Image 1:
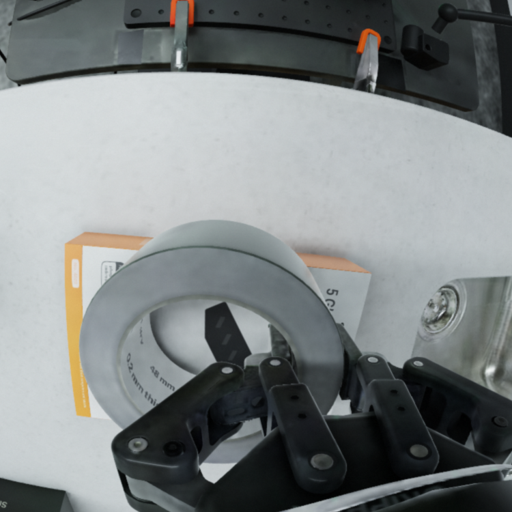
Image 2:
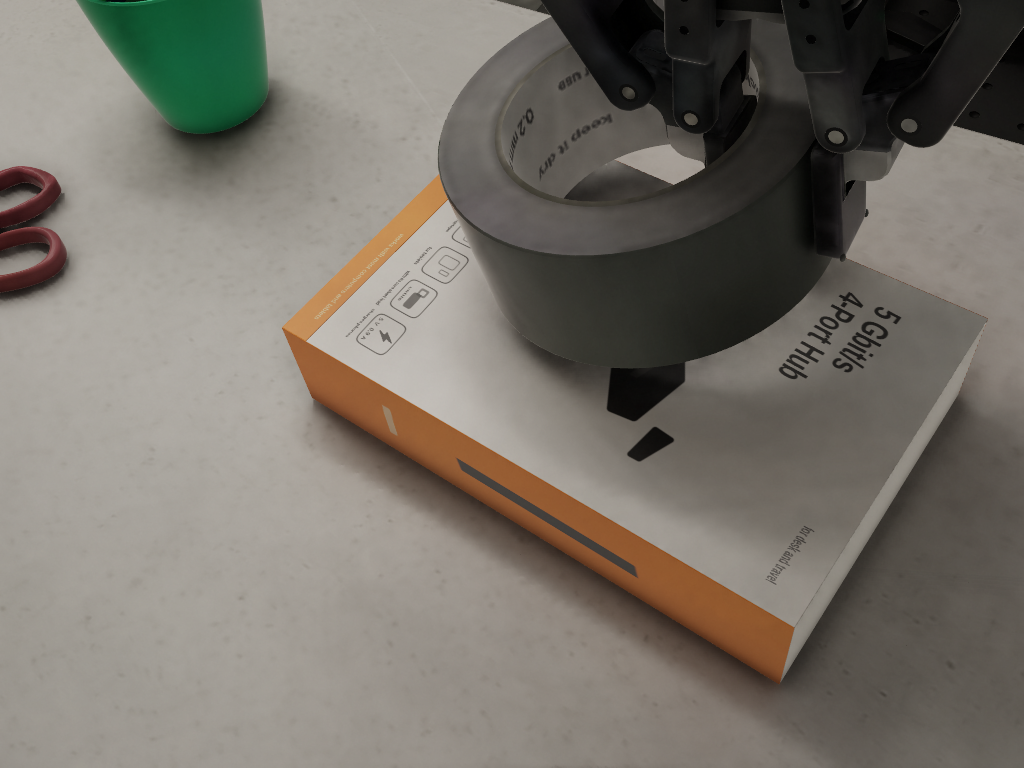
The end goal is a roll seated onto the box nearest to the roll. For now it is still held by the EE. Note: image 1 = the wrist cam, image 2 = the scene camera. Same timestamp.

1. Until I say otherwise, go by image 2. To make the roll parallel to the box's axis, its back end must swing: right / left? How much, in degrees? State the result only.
right, 11°

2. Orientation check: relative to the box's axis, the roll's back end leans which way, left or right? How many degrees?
left, 11°

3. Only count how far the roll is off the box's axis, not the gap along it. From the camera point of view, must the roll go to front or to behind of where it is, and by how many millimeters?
To front, 26.3 mm

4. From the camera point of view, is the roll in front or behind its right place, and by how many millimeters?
Behind, 26.3 mm

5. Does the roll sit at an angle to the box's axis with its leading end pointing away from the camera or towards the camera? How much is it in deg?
towards, 1°
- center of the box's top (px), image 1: x=216, y=354
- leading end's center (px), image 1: x=216, y=324
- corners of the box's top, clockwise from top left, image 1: x=64, y=242, x=372, y=272, x=328, y=423, x=76, y=415
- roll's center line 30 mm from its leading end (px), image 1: x=211, y=355
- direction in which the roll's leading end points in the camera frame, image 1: [0.03, -0.34, 0.94]
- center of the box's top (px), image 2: x=621, y=323
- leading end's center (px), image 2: x=657, y=225
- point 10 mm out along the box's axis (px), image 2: x=621, y=303
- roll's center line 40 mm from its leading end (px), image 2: x=632, y=132
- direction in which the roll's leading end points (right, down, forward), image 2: [0.29, 0.58, 0.76]
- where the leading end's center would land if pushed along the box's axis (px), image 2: x=657, y=261
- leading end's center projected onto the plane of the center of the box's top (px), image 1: x=214, y=312

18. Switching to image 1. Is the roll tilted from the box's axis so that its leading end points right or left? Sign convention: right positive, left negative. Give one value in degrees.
+11

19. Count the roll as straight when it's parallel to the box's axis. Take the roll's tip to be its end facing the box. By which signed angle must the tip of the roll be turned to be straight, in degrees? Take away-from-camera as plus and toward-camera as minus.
+2°
